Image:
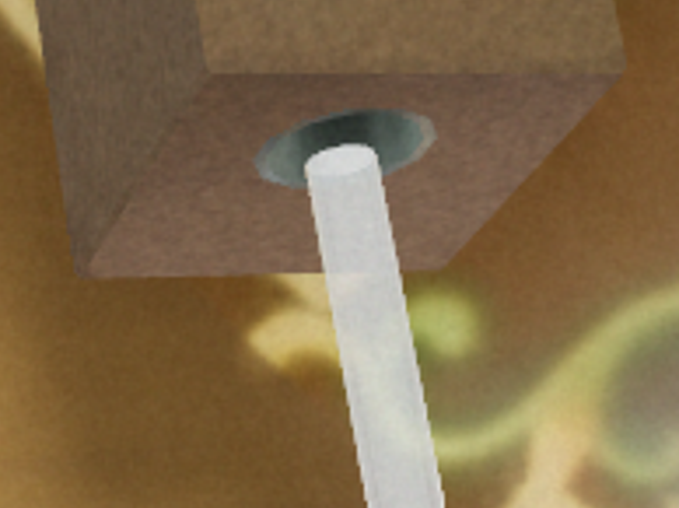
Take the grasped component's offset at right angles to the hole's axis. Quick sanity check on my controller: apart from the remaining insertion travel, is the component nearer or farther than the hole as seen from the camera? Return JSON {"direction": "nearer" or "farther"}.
{"direction": "nearer"}
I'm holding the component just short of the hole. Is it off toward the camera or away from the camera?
It's off toward the camera.
